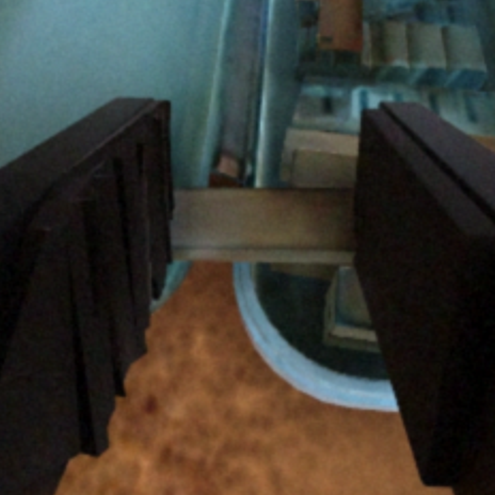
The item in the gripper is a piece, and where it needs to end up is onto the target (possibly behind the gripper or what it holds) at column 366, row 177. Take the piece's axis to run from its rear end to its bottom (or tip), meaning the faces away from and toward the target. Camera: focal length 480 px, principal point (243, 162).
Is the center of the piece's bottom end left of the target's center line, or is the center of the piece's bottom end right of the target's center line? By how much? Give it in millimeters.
Left, 18 mm

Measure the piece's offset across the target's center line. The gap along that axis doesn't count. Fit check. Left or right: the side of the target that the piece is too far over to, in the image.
Left
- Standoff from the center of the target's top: 7 mm
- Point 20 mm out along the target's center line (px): (386, 123)
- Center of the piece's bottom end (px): (262, 231)
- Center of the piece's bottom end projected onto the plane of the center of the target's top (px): (262, 245)
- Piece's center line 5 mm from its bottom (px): (262, 220)

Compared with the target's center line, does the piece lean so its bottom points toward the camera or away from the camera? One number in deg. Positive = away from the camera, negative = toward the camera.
0

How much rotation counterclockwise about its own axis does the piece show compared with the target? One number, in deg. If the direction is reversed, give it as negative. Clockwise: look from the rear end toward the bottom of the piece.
9
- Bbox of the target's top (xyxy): [286, 145, 446, 213]

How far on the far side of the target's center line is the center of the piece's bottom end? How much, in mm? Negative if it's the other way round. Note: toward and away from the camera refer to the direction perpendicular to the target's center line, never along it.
-21

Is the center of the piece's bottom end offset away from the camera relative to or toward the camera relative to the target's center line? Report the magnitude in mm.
Toward, 21 mm
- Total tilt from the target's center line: 1 deg
